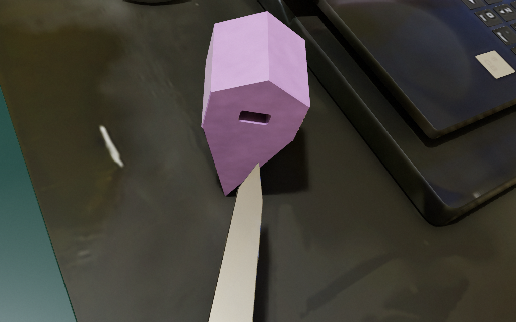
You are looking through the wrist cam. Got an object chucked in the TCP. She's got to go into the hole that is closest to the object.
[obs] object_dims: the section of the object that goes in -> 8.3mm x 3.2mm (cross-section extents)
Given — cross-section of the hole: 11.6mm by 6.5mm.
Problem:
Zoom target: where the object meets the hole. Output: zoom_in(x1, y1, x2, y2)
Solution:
zoom_in(190, 100, 330, 240)
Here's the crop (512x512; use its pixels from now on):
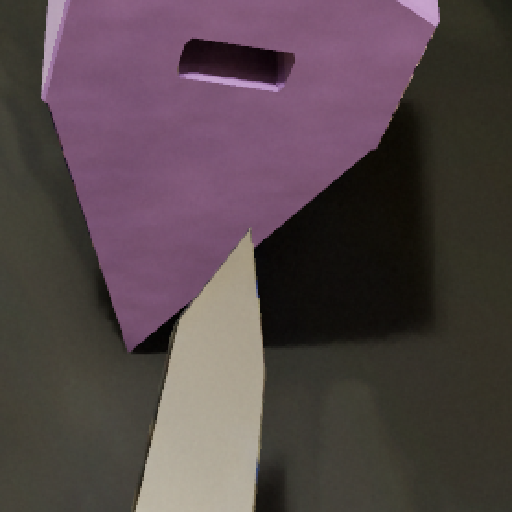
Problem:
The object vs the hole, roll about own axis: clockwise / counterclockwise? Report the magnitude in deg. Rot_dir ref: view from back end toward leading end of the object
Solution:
2 deg counterclockwise
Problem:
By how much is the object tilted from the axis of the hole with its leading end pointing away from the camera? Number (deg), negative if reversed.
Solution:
1
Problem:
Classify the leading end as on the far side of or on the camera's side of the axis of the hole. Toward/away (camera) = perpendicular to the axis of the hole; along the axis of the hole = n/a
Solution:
far side
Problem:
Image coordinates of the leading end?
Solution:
(247, 232)
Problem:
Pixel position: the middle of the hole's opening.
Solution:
(235, 65)
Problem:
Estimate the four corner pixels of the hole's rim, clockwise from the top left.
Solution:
(187, 37), (297, 53), (282, 92), (174, 76)
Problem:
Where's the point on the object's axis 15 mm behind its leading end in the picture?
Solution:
(217, 358)
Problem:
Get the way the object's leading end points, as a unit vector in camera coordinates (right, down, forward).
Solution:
[0.20, -0.80, 0.57]
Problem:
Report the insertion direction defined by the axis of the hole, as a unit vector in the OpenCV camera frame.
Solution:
[-0.01, -0.82, 0.57]
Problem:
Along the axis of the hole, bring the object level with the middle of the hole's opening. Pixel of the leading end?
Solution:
(246, 87)
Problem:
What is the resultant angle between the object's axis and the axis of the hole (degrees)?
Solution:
12
